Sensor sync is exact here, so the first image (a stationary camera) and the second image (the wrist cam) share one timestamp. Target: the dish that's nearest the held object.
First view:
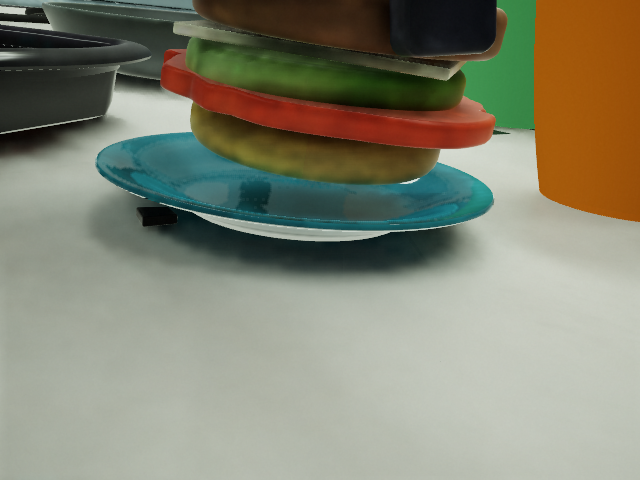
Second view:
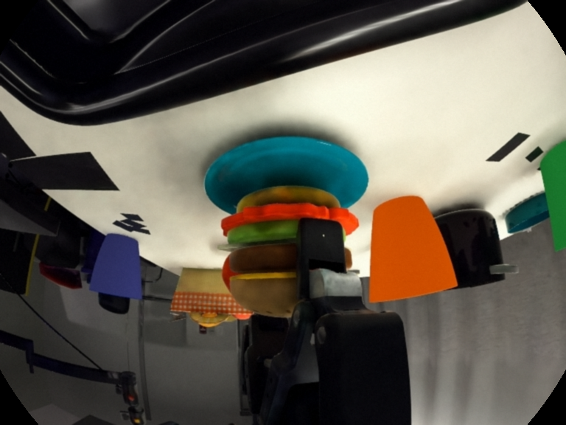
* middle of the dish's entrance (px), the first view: (297, 167)
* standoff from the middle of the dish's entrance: 4.8 mm
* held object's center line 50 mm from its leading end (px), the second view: (290, 288)
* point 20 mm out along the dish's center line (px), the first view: (304, 88)
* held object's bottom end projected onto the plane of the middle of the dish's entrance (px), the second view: (288, 197)
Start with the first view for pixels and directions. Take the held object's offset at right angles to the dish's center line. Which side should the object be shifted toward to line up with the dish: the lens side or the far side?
the far side
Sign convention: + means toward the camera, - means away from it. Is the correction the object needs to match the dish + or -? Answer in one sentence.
The correction is -.
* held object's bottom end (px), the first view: (313, 152)
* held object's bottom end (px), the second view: (288, 204)
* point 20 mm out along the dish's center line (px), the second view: (288, 225)
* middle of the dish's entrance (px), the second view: (287, 194)
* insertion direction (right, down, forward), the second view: [-0.03, -0.92, 0.39]
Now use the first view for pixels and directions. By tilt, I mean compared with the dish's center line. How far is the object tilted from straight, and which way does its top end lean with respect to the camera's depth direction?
3 degrees, top end toward the camera
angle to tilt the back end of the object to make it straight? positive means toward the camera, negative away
-3°
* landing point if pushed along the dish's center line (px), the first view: (311, 170)
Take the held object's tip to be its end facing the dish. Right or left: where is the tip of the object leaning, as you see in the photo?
left
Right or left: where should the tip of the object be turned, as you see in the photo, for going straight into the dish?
right
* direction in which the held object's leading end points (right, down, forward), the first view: [-0.15, 0.92, 0.36]
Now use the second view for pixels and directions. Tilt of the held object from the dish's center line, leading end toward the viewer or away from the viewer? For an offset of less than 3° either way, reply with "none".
toward
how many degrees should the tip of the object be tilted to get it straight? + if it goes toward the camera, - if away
-4°
